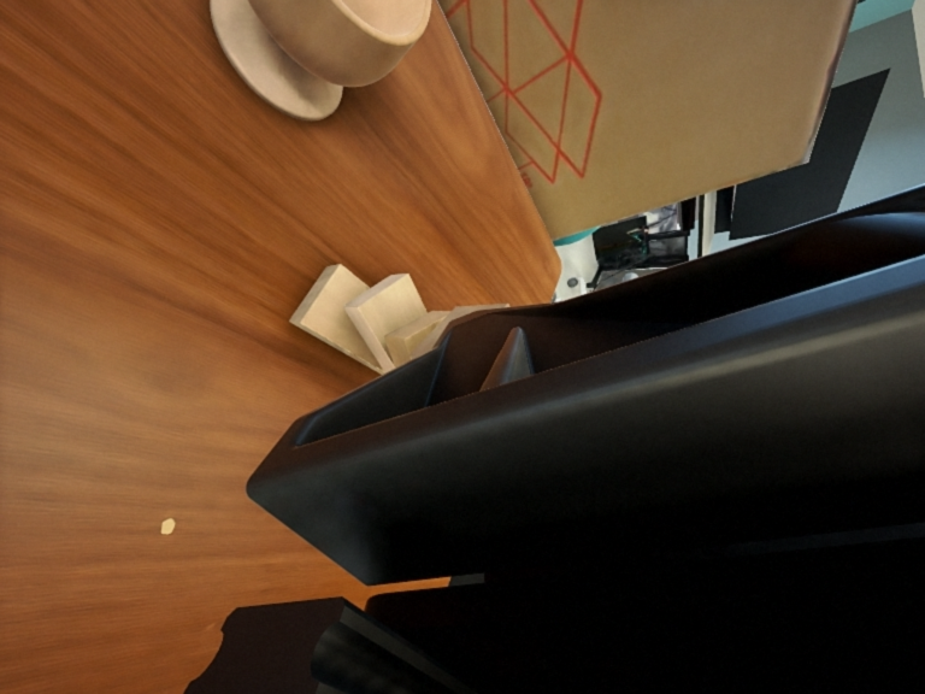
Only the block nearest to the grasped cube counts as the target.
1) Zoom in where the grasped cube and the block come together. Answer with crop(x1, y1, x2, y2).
crop(360, 270, 520, 430)
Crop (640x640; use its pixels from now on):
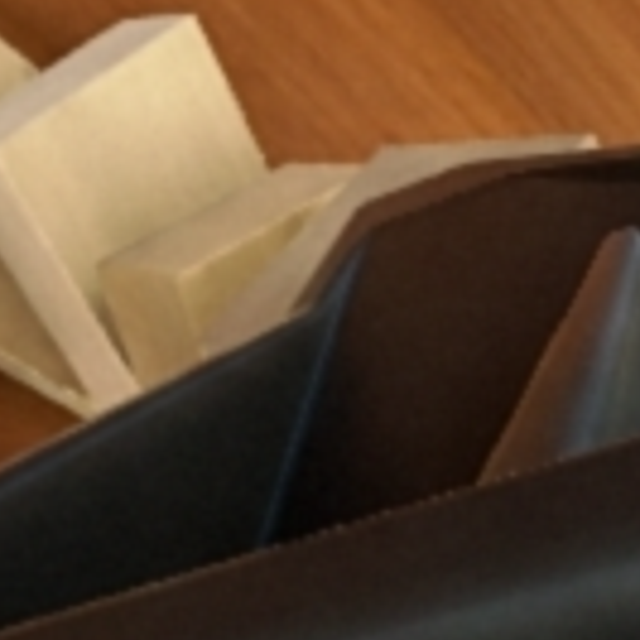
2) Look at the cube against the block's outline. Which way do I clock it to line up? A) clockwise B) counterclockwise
A
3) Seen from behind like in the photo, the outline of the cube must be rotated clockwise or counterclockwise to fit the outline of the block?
clockwise
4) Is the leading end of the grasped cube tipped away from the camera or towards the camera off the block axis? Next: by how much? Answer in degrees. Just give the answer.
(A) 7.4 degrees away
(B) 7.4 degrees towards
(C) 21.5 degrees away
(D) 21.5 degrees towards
A
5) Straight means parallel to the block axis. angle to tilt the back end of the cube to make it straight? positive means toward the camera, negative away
-7.4°
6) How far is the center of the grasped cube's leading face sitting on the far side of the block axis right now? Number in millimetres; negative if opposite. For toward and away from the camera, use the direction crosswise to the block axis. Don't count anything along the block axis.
0.3
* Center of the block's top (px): [322, 339]
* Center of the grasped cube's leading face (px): [371, 346]
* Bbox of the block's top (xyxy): [175, 162, 438, 526]
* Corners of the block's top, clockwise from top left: [175, 276], [380, 162], [438, 387], [261, 526]
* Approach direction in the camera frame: [-0.73, -0.11, 0.67]
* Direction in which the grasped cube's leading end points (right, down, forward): [-0.64, -0.08, 0.76]
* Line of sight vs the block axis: 43.7 degrees
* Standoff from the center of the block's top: 6.9 mm
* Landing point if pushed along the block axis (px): [325, 337]
